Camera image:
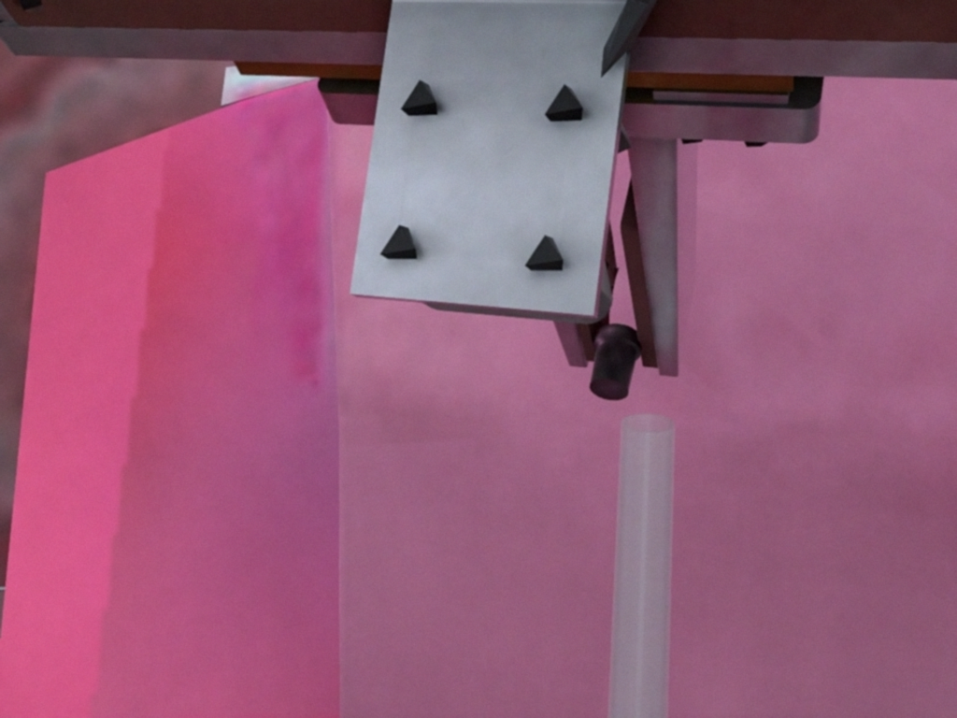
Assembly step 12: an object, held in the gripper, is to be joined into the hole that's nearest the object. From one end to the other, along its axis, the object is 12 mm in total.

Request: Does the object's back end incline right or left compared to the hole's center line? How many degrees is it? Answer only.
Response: right, 7 deg
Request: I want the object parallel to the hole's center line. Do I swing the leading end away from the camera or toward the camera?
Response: away
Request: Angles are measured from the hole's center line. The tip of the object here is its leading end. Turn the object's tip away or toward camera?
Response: away
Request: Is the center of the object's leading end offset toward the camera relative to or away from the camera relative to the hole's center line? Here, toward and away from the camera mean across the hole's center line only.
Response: toward
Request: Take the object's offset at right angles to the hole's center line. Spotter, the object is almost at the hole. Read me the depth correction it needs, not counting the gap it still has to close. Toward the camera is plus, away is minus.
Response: -6.8 mm
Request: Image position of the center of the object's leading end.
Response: (608, 389)
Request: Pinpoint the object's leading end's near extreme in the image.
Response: (609, 378)
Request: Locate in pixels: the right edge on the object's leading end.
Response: (629, 392)
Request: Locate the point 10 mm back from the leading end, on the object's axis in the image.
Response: (618, 343)
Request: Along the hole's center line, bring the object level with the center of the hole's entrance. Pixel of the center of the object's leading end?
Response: (608, 408)
